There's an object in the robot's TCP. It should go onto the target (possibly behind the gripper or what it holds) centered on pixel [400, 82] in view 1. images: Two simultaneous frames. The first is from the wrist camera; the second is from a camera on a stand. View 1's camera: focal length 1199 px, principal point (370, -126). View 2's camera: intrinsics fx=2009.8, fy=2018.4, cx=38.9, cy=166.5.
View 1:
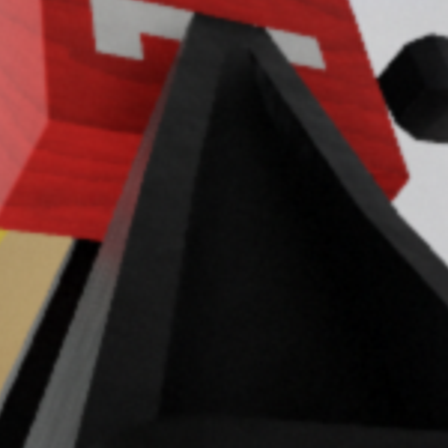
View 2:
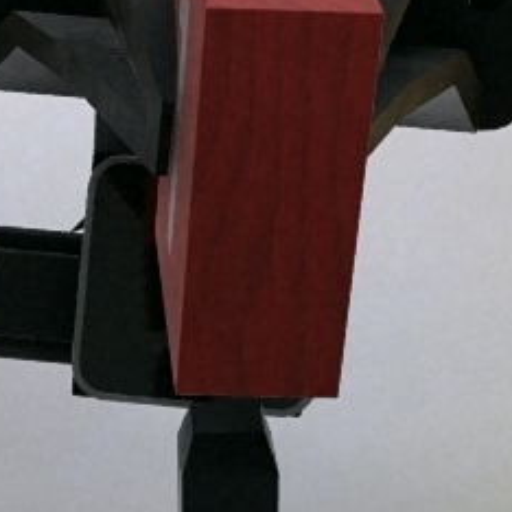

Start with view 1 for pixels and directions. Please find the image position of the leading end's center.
(341, 110)
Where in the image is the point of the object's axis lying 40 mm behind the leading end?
(74, 61)
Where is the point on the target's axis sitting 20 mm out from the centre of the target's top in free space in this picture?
(293, 66)
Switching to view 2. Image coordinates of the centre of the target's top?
(226, 417)
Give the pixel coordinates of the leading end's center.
(240, 310)
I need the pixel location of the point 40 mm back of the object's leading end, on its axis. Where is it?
(268, 10)
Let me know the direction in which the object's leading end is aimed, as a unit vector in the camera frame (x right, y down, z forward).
[-0.04, 0.90, 0.44]
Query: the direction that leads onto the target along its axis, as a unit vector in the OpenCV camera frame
[0.03, 0.95, 0.32]
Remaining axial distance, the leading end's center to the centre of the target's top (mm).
12.1 mm
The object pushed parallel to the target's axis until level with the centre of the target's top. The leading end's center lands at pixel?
(239, 399)
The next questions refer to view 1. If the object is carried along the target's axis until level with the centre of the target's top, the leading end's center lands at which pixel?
(404, 117)
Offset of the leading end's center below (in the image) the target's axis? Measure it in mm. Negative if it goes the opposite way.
5.2
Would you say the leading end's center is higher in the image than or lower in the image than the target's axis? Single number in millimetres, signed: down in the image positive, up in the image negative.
5.2
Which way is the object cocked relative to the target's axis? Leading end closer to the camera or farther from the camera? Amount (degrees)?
Closer, 8.1°
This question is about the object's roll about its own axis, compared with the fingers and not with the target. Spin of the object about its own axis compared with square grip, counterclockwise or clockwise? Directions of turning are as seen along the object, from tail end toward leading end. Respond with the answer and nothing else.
Counterclockwise
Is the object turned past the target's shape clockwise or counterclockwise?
counterclockwise
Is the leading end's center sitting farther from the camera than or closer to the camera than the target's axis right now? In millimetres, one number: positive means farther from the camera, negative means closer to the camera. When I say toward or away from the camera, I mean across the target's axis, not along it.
-2.1
